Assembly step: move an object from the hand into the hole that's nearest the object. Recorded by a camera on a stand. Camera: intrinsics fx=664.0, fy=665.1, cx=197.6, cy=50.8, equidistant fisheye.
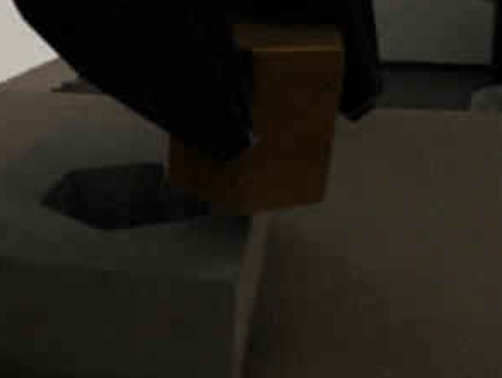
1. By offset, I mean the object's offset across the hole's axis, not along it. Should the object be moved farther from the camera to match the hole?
Yes

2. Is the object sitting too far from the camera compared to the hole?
No

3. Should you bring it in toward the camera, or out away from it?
Out away from it

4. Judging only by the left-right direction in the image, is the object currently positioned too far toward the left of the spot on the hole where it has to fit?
No

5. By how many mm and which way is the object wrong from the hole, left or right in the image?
15.7 mm right

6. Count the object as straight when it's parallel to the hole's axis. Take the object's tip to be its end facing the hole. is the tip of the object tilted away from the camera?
yes

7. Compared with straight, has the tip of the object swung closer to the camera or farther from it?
farther

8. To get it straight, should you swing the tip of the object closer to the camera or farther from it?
closer

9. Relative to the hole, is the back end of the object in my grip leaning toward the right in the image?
Yes

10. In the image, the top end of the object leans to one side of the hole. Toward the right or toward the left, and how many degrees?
Toward the right, 3.8°

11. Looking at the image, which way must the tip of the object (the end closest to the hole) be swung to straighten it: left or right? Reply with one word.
right
